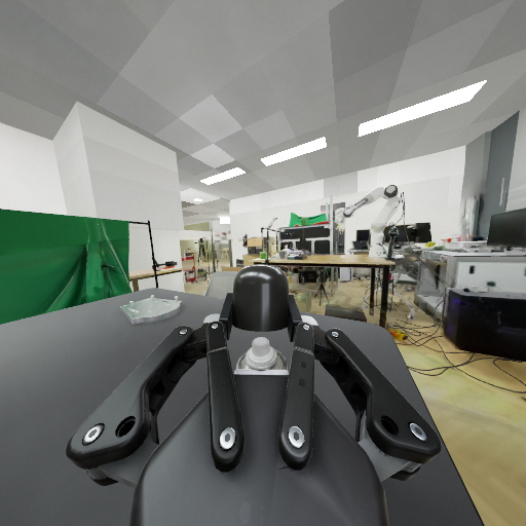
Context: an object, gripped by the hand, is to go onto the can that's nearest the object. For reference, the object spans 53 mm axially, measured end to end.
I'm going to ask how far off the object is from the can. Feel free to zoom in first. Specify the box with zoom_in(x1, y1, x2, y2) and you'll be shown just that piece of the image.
zoom_in(190, 280, 310, 400)
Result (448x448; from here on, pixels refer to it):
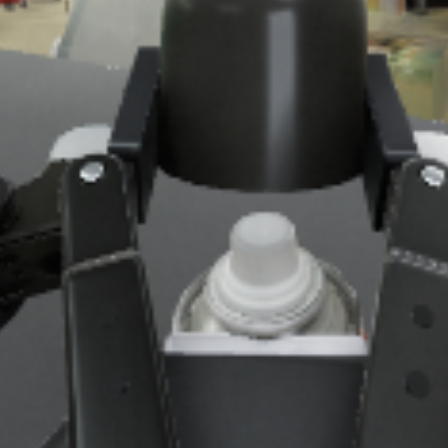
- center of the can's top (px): (262, 229)
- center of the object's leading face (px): (261, 157)
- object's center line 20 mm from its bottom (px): (263, 74)
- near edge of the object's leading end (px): (265, 193)
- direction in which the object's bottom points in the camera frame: [-0.03, 0.99, -0.11]
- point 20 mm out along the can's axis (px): (258, 156)
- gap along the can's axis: 22 mm
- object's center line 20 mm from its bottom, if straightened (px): (256, 79)
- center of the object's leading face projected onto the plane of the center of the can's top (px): (265, 240)
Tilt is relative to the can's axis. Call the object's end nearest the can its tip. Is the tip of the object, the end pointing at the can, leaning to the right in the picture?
No
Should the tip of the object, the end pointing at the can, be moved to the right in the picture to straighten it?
Yes
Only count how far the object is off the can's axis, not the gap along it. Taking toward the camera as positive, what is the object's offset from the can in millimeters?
5 mm
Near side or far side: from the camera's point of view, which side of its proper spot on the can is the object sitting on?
Near side
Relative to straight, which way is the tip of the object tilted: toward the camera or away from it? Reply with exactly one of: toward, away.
toward
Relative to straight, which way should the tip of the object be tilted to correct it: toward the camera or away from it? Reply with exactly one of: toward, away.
away
